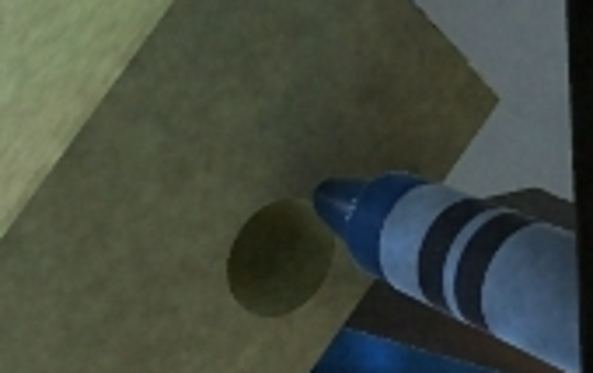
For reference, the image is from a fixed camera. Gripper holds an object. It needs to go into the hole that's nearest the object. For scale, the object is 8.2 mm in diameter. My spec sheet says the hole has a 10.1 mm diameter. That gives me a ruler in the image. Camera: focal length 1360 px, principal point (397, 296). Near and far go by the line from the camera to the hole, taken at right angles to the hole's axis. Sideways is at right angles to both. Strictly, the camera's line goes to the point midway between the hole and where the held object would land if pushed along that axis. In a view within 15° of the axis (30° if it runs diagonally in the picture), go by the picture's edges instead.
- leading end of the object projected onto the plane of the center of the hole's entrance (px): (312, 189)
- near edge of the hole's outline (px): (237, 233)
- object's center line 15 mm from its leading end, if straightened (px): (442, 260)
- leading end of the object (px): (323, 195)

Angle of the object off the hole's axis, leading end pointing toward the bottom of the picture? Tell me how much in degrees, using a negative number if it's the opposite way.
3

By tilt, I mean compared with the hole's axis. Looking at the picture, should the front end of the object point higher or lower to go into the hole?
higher

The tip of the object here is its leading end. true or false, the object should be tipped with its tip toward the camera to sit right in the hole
true

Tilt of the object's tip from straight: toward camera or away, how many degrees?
Away, 2°
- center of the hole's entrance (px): (282, 258)
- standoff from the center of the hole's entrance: 1.5 mm

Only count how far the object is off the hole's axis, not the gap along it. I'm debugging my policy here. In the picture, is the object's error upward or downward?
Upward
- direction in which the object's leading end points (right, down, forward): [-0.61, -0.30, 0.74]
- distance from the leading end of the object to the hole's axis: 6.0 mm
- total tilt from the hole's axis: 4°
